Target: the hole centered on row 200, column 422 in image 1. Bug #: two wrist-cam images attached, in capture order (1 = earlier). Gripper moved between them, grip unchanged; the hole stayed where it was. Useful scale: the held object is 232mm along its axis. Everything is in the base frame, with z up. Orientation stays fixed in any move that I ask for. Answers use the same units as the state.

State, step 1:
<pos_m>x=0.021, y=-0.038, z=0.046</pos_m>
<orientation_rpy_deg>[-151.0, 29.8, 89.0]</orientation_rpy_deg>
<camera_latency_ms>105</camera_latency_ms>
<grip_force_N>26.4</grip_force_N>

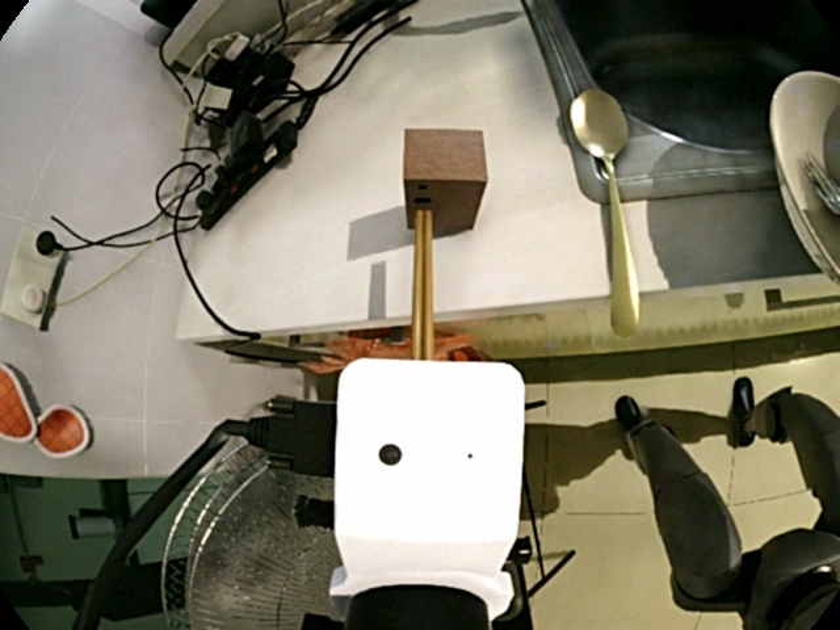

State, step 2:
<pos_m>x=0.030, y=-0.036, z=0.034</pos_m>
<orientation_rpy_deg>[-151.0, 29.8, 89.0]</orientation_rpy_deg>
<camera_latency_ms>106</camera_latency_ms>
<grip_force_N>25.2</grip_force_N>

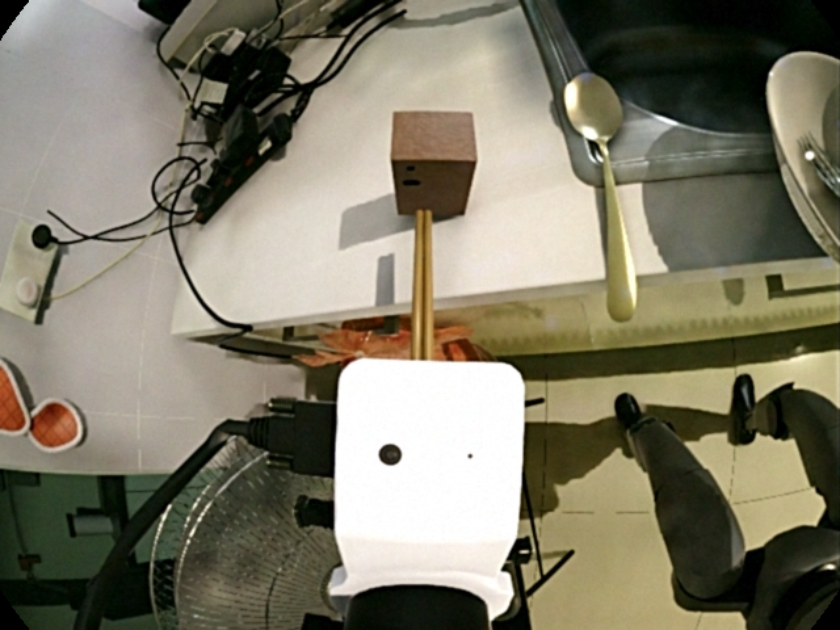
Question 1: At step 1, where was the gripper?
x=0.021, y=-0.038, z=0.046
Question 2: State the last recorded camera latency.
106 ms
